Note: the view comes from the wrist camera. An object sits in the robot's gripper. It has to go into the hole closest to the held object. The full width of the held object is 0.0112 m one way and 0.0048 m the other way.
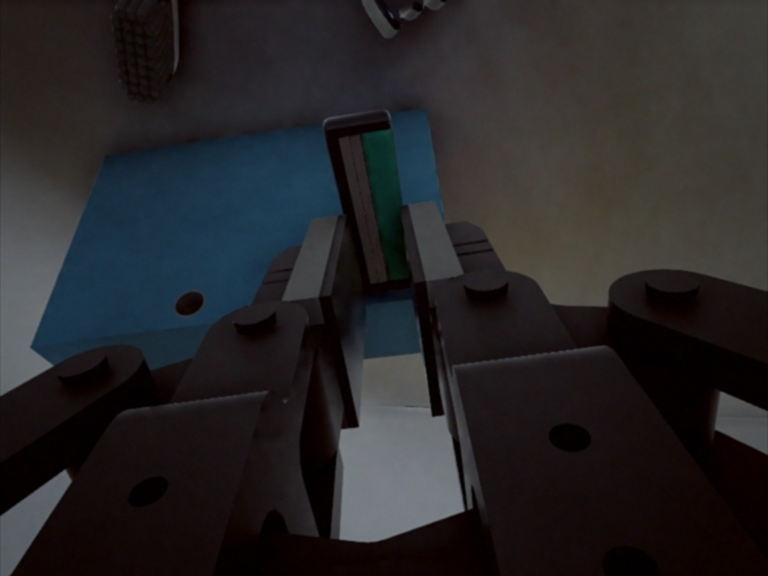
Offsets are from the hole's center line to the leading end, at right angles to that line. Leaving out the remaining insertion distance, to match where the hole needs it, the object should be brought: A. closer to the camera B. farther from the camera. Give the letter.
B

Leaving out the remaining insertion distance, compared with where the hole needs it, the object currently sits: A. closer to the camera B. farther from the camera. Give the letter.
A

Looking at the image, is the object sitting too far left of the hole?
Yes

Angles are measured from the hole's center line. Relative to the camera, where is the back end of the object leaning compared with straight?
Away from the camera

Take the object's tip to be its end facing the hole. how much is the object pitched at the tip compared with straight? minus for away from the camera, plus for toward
+8°

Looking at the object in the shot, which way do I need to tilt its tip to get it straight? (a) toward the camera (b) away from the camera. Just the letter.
b
